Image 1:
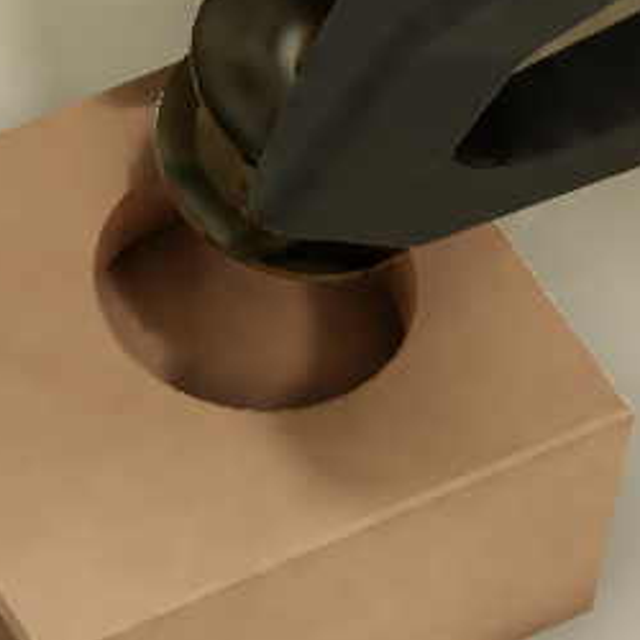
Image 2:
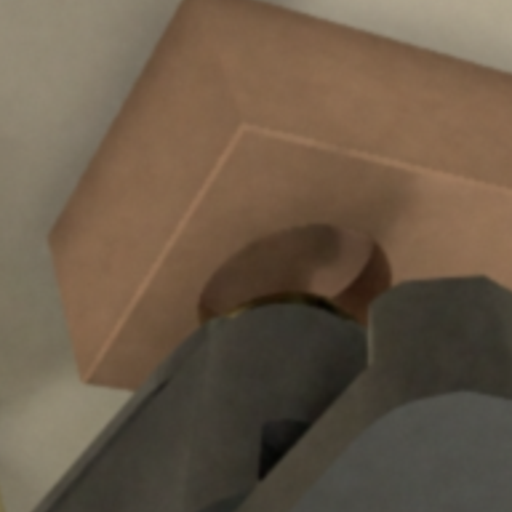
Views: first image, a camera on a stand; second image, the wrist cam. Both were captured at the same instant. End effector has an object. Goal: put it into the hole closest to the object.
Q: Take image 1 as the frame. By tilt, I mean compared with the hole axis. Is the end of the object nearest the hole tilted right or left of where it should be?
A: left
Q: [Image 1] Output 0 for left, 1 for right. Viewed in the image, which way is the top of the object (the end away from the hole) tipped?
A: 1
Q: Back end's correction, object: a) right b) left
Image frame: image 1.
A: b
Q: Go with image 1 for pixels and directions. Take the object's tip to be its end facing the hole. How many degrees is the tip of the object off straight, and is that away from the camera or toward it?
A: 5°, away from the camera
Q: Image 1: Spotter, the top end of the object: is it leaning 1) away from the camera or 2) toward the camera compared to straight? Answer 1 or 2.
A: 2
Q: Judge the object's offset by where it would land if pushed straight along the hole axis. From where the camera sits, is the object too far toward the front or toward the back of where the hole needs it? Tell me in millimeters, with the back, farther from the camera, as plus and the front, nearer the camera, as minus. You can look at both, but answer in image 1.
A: +4.2 mm
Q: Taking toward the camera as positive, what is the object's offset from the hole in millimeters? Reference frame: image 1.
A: -4.2 mm
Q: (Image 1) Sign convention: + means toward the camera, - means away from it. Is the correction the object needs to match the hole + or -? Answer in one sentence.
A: The correction is +.
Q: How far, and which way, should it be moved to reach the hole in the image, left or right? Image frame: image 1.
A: 1.5 mm left
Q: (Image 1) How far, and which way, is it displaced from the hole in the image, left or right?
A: 1.5 mm right
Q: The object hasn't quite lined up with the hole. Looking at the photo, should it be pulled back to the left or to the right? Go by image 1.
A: It should be pulled back to the left.
